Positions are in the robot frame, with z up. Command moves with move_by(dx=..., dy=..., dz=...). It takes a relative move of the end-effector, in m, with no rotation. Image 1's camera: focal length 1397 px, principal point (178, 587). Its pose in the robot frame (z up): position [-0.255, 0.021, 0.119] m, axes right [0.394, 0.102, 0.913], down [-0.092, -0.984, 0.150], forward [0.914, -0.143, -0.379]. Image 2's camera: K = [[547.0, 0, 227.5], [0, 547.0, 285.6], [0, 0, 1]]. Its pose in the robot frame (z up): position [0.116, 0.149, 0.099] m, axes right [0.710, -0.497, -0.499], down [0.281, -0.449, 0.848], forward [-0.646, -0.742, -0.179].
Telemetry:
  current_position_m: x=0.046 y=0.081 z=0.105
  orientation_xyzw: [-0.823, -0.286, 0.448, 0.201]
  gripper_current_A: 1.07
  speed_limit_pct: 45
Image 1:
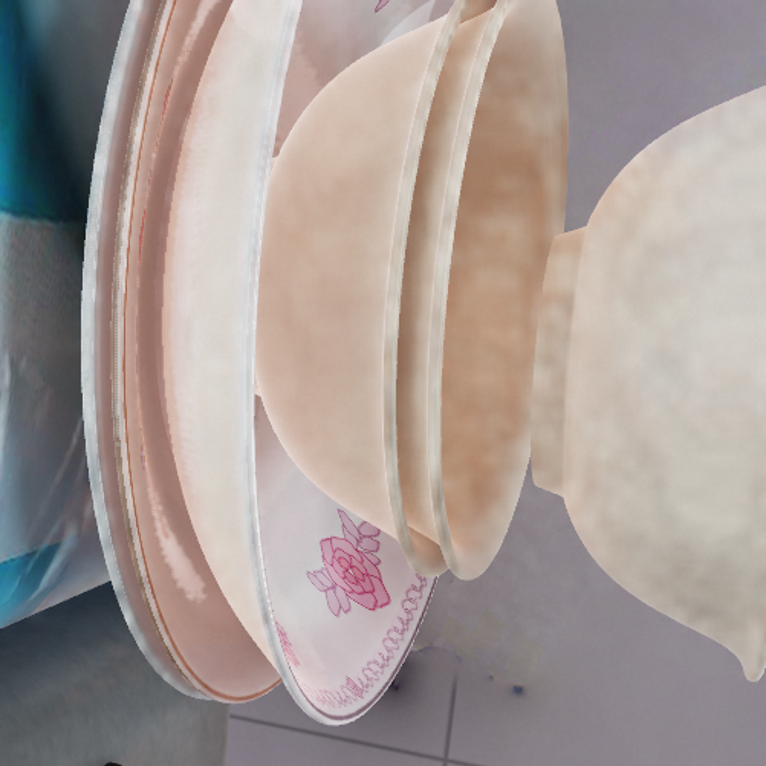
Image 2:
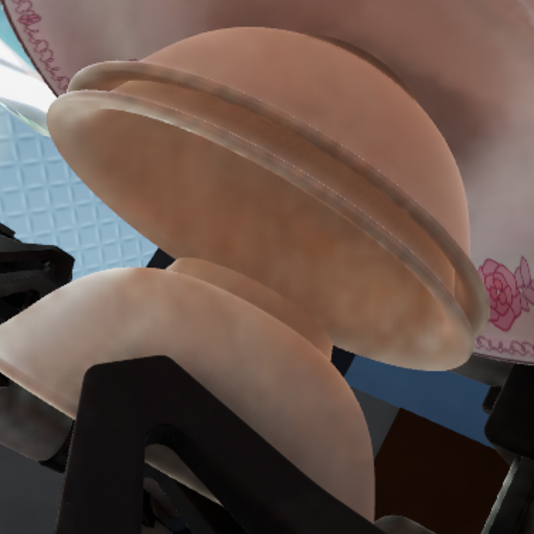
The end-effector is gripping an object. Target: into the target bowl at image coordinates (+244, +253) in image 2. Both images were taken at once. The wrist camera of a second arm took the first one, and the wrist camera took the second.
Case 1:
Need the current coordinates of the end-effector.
x=0.046 y=0.081 z=0.105
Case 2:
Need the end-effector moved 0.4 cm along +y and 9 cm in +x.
move_by(dx=0.090, dy=0.004, dz=0.000)
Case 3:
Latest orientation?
[-0.823, -0.286, 0.448, 0.201]
